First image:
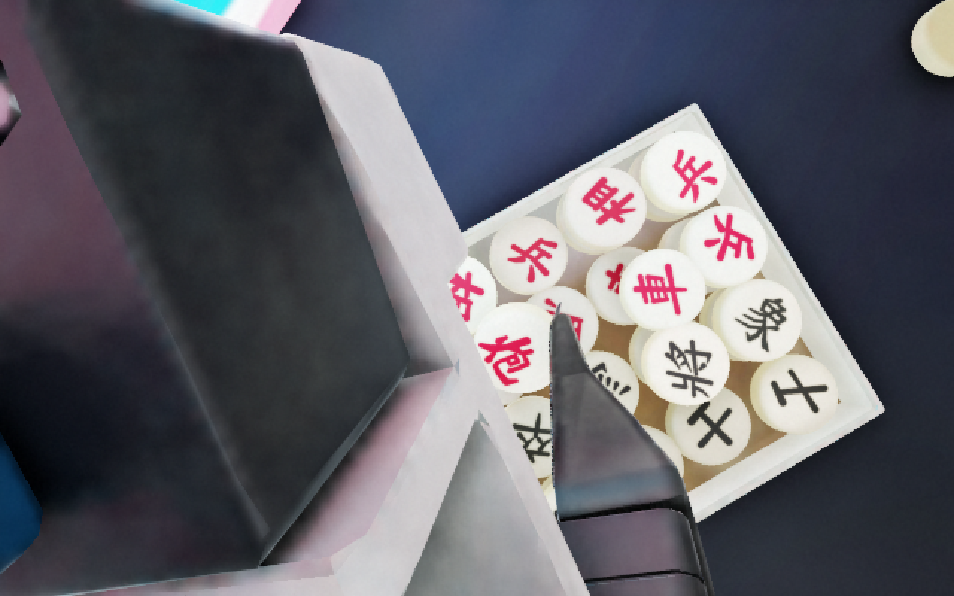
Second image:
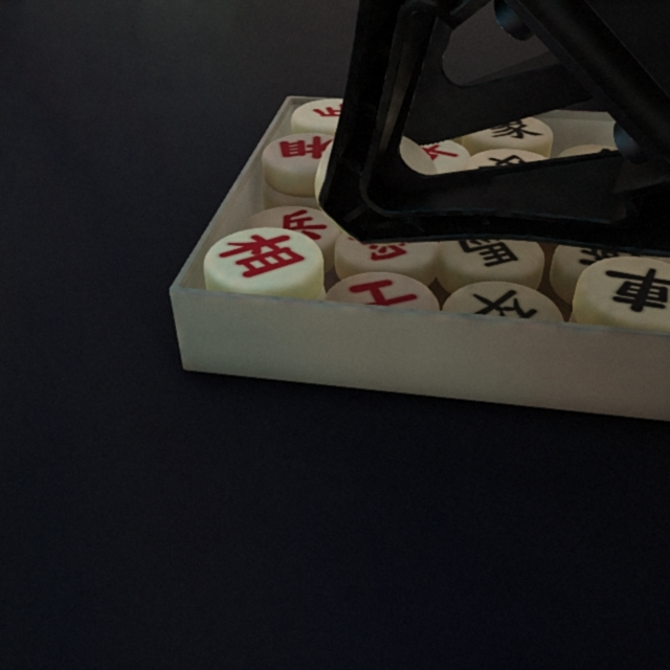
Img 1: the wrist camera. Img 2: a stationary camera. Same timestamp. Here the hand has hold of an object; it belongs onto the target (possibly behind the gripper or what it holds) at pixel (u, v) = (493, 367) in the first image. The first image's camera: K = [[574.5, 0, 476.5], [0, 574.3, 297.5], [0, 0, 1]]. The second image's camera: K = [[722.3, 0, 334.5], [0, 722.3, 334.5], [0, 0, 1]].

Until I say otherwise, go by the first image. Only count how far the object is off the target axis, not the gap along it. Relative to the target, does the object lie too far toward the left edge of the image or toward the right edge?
It lies too far toward the right edge.
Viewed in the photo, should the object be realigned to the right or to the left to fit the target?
Left
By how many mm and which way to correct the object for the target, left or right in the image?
7 mm left
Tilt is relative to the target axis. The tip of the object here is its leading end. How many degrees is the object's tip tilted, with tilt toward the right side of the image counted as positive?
9°
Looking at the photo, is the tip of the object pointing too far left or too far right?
It's pointing too far right.
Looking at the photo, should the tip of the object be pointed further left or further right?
It should be pointed further left.
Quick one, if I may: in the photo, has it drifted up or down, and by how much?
Up, 8 mm
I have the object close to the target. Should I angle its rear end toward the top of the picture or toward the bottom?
Top
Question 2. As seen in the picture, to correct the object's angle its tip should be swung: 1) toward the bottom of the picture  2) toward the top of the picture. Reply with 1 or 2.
1
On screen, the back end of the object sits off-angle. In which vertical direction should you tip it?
Up
